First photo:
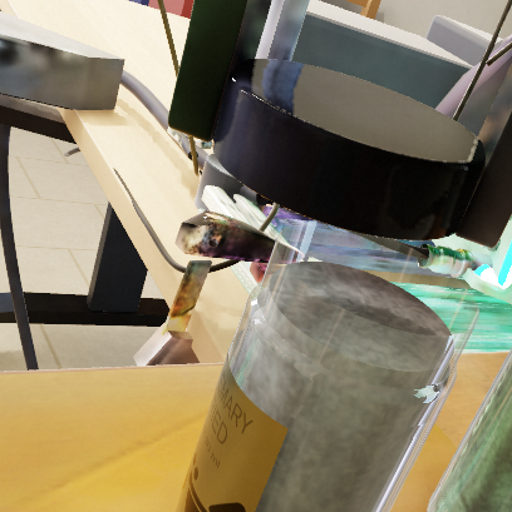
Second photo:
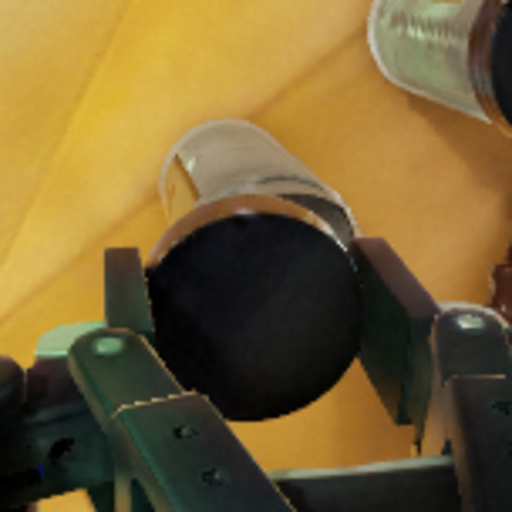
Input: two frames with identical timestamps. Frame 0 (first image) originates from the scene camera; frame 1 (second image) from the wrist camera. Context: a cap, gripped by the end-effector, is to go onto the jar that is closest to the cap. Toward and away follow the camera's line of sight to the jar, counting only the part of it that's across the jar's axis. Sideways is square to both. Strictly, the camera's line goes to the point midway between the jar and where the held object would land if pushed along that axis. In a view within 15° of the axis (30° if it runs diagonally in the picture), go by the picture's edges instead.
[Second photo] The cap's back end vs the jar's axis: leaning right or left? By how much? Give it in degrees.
Left, 3.7°
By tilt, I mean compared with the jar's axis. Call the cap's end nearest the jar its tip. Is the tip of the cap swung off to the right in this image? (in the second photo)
Yes.
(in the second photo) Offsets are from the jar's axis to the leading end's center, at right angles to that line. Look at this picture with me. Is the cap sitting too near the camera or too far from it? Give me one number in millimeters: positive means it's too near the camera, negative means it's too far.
+7.3 mm
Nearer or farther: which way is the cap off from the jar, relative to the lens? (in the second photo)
Nearer
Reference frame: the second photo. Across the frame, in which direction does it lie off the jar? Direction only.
left
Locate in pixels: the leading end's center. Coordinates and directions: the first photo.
(342, 179)
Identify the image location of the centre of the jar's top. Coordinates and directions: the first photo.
(364, 312)
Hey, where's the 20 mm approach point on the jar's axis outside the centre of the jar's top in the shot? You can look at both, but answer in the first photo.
(405, 217)
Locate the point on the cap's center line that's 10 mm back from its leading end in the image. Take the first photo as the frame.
(359, 124)
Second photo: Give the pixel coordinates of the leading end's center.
(246, 298)
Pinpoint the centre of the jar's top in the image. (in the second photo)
(282, 266)
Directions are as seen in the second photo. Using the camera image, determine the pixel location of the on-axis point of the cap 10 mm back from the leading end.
(252, 318)
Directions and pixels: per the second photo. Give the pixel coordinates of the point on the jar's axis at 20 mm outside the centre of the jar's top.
(303, 298)
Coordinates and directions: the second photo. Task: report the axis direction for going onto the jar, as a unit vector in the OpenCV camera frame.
[-0.05, -0.32, 0.94]
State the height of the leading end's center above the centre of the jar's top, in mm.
21.8 mm
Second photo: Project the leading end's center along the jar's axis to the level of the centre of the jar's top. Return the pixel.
(228, 263)
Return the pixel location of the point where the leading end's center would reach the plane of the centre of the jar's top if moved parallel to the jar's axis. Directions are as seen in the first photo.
(302, 285)
